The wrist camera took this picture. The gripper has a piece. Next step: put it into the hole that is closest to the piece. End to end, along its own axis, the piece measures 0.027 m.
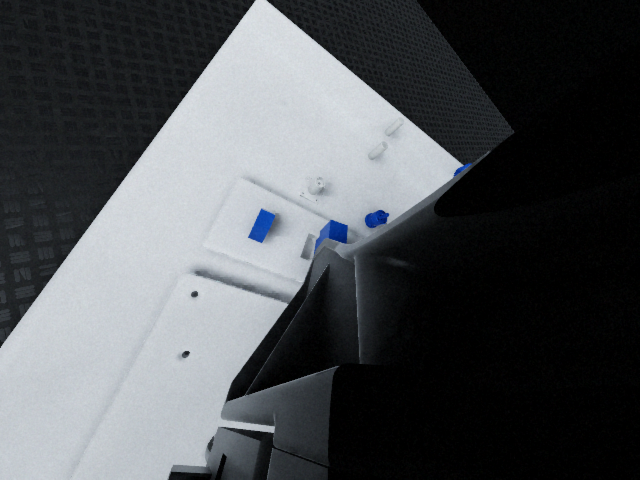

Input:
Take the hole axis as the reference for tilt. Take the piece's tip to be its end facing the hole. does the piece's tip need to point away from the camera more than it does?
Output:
yes
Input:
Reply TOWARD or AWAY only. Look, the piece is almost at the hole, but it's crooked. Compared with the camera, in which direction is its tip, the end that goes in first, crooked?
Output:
TOWARD
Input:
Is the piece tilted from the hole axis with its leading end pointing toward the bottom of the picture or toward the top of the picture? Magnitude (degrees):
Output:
13 degrees down
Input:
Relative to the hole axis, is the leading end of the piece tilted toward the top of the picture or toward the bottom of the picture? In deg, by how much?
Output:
13 degrees down
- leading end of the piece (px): [319, 252]
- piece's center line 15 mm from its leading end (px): [329, 244]
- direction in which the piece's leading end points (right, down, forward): [-0.39, 0.37, 0.84]
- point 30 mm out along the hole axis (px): [330, 241]
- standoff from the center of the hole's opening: 0.5 cm
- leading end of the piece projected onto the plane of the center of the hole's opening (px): [317, 253]
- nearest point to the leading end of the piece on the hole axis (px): [313, 246]
